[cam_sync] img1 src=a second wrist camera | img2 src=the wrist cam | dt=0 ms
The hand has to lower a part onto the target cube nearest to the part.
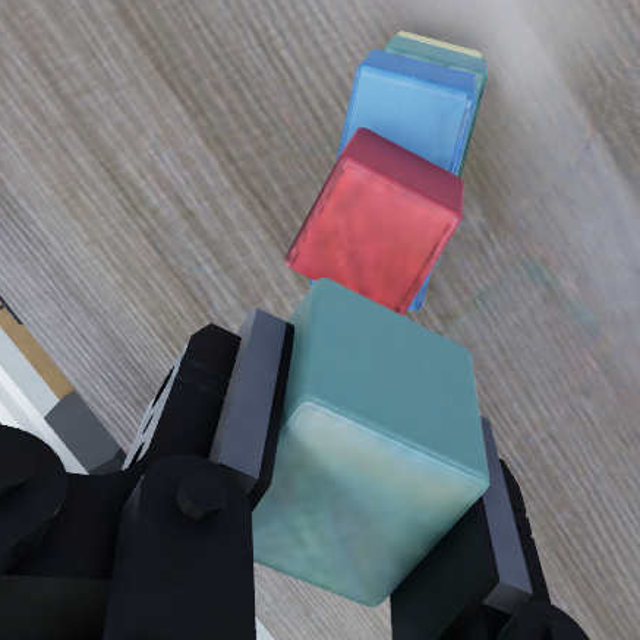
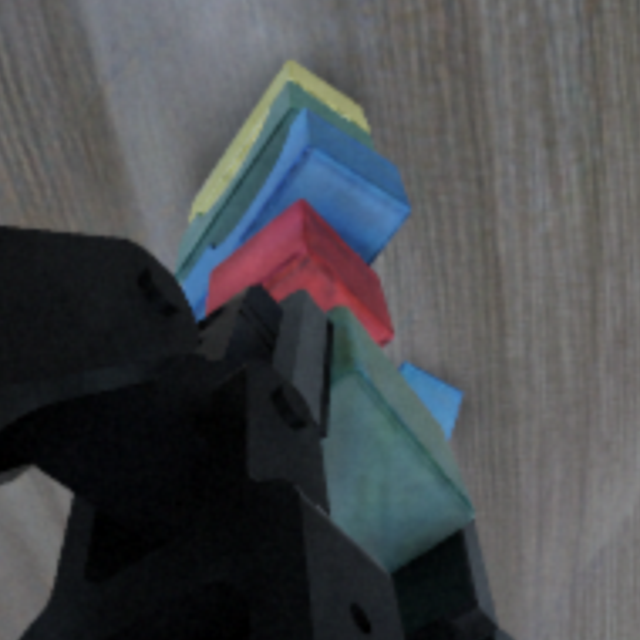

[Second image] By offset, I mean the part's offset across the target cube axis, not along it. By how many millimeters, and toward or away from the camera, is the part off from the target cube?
8.4 mm toward the camera.
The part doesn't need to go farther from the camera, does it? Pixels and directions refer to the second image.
Yes, it does.
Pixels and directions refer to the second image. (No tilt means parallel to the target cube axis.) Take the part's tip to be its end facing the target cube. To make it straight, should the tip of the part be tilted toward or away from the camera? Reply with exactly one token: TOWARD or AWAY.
TOWARD
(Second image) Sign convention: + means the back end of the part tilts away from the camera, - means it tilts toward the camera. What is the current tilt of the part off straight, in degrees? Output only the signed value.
-11
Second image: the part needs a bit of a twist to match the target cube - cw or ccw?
ccw
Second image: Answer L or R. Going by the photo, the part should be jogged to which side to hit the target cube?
L
